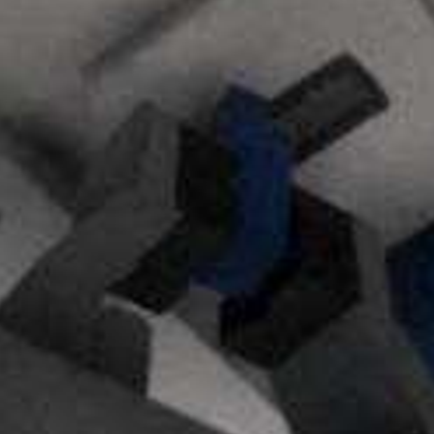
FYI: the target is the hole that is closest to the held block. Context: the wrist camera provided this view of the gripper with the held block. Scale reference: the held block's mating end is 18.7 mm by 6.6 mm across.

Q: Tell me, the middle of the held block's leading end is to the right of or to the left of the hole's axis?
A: Left
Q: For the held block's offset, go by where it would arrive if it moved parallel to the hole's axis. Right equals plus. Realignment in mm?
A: 13.0 mm
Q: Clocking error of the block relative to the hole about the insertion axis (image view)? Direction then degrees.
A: CCW 26 deg
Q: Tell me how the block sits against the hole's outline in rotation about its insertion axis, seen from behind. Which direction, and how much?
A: Counterclockwise, 26 degrees
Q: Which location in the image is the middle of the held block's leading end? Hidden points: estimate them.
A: (221, 138)
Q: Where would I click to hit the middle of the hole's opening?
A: (305, 119)
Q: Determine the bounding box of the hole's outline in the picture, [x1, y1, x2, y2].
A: [240, 68, 371, 167]
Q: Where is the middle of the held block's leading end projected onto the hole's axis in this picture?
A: (308, 131)
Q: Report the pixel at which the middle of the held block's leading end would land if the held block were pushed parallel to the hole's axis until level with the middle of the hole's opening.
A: (220, 125)
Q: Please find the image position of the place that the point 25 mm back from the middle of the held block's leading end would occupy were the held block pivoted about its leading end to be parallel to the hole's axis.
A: (232, 256)
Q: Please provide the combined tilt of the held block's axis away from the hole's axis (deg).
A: 1 degree
